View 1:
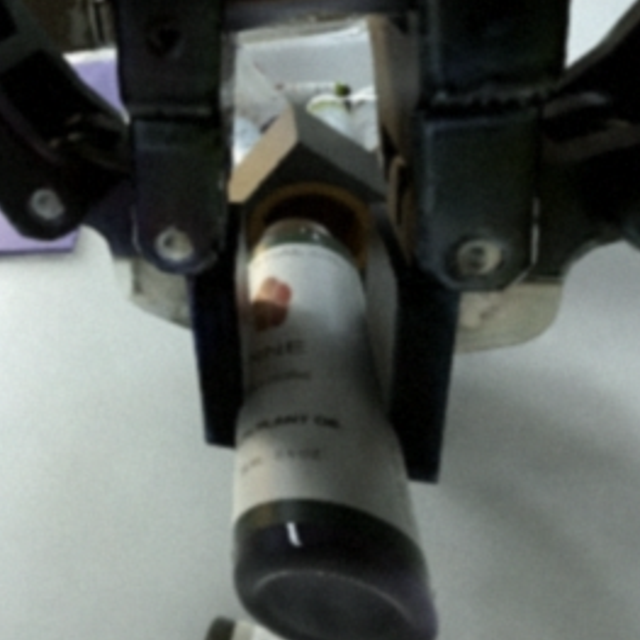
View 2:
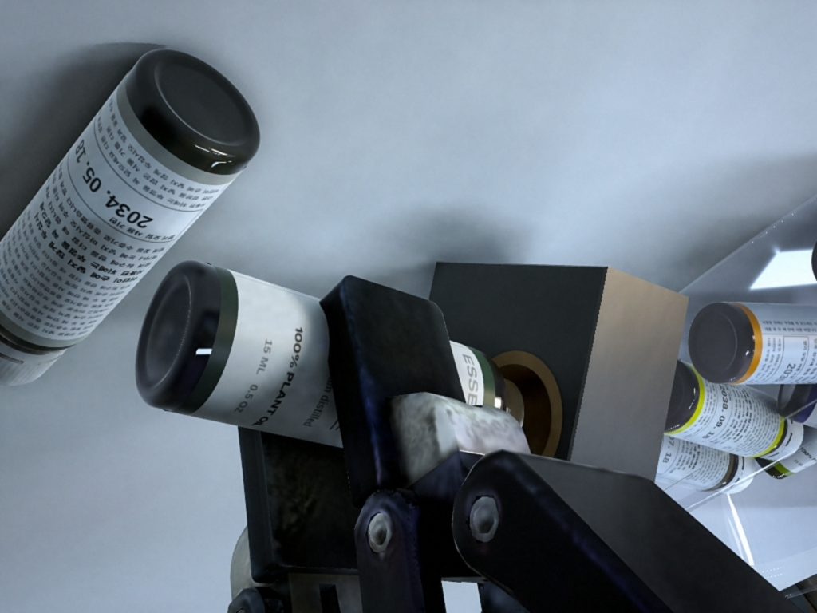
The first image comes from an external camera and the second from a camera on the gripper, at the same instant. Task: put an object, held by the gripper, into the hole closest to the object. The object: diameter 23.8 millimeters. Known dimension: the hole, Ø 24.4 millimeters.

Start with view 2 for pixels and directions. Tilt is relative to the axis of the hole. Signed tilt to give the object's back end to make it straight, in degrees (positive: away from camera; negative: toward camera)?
-1.9°
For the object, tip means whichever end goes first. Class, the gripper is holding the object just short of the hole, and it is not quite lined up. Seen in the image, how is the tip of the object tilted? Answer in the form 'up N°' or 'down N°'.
down 3.1°
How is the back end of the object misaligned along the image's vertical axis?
Tilted up
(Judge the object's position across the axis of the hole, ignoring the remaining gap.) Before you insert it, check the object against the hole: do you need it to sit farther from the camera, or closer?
Farther
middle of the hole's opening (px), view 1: (310,236)
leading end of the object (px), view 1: (296,245)
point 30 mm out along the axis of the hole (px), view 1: (323,322)
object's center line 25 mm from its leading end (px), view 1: (304,327)
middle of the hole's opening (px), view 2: (507,421)
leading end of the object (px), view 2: (495,417)
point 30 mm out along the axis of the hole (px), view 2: (394,400)
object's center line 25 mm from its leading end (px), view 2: (395,391)
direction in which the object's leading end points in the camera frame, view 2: [0.78, 0.27, 0.56]
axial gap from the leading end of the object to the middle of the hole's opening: 7.6 mm
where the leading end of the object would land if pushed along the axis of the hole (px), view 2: (522,422)
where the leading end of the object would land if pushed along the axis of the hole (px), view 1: (294,227)
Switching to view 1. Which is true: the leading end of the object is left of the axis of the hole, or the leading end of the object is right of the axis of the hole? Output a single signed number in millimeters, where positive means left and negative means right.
+3.5
